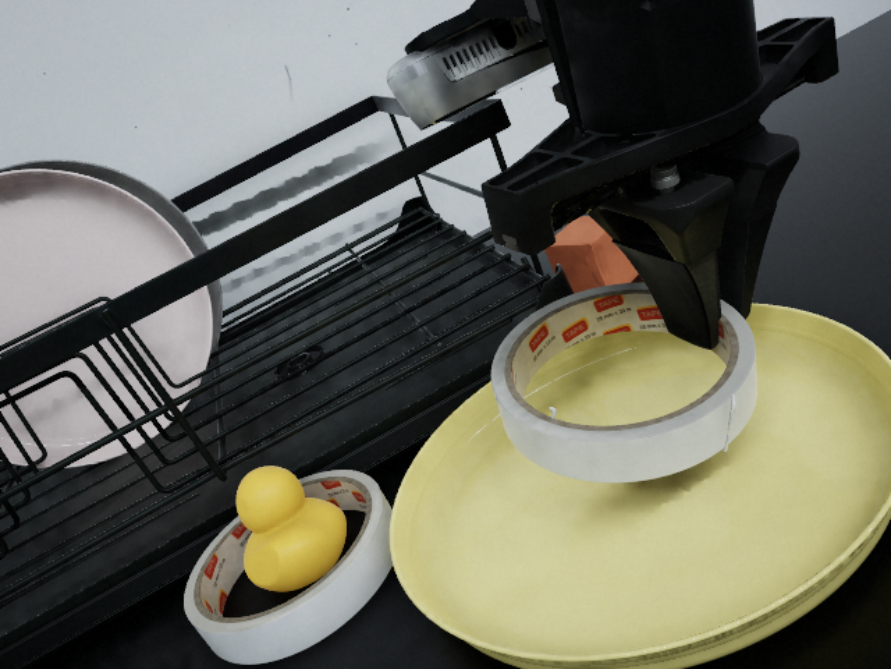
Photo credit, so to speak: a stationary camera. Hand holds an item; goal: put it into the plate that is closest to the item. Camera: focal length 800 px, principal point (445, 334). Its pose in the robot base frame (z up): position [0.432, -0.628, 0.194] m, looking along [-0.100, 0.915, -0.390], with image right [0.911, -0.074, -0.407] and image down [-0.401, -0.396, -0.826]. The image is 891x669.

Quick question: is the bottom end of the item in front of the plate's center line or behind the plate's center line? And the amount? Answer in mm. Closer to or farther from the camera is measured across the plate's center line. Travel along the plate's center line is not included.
12.6 mm behind

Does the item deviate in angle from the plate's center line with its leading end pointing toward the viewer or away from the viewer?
Away

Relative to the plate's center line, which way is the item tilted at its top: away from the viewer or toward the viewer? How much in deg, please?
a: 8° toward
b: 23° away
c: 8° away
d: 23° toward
a

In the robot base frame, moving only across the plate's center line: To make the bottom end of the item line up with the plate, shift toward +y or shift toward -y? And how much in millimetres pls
12.0 mm -y

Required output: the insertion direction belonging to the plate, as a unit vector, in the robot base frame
[0.00, 0.00, -1.00]

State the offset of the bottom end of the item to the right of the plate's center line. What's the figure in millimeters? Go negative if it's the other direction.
8.0

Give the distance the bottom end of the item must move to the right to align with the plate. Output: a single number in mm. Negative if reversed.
-8.0

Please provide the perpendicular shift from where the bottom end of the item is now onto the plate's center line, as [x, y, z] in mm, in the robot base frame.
[-8.9, -12.0, 0.0]

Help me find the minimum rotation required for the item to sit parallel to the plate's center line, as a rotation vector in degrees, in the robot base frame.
[-9, -9, 0]

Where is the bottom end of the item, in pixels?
(625, 393)

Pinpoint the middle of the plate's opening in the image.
(620, 441)

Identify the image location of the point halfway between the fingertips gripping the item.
(704, 330)

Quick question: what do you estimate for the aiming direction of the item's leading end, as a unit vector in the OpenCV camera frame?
[0.25, 0.80, 0.54]

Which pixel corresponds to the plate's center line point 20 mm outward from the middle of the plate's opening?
(602, 397)

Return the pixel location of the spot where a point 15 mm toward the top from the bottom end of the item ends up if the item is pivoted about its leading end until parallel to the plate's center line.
(612, 360)

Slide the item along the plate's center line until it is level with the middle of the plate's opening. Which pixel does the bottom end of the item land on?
(634, 415)

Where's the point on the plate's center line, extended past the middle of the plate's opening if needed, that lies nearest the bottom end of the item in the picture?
(611, 419)
